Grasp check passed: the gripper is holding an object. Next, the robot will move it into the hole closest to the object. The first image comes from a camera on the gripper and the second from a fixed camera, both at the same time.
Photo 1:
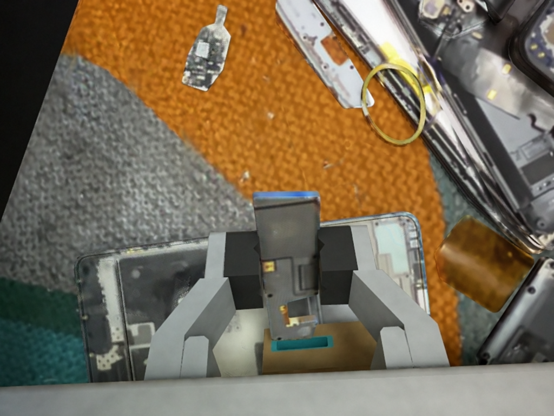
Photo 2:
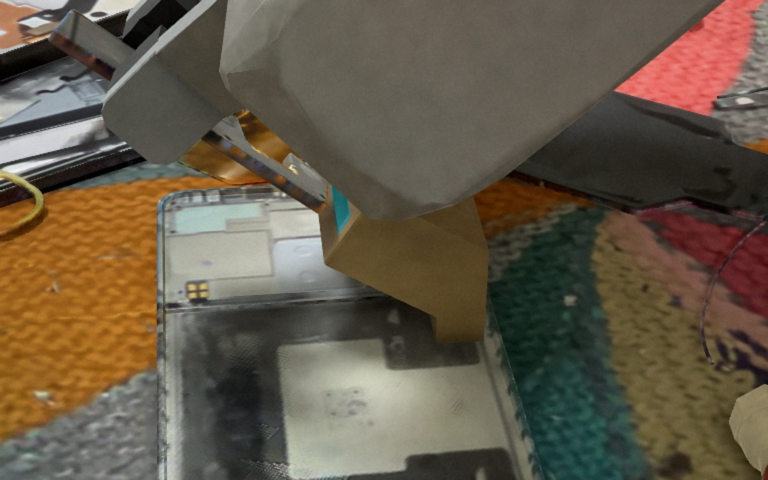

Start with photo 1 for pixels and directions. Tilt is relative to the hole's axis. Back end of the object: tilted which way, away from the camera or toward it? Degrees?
Toward the camera, 6°

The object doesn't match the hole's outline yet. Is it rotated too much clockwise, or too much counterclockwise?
It's rotated too much counterclockwise.

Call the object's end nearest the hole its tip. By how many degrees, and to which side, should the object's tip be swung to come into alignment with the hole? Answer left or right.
5 degrees, right

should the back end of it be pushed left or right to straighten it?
left

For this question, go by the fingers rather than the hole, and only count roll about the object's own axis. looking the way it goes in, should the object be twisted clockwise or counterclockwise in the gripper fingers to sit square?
clockwise

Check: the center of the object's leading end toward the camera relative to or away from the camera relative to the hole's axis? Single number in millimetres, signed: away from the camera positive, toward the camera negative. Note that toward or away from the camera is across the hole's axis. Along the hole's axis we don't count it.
0
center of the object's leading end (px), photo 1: (292, 337)
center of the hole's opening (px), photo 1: (302, 343)
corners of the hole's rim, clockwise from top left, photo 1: (276, 340), (327, 336), (328, 346), (276, 350)
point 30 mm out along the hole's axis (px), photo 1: (292, 284)
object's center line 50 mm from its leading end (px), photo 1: (289, 236)
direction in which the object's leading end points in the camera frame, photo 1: [0.04, 0.77, 0.63]
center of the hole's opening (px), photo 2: (339, 197)
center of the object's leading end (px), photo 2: (327, 198)
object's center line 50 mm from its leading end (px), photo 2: (128, 67)
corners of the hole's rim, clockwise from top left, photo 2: (341, 167), (349, 213), (337, 229), (331, 182)
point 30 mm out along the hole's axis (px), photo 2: (217, 137)
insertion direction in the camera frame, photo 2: [0.83, 0.40, 0.38]
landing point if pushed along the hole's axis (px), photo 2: (340, 205)
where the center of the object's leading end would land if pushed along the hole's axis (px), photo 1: (293, 344)
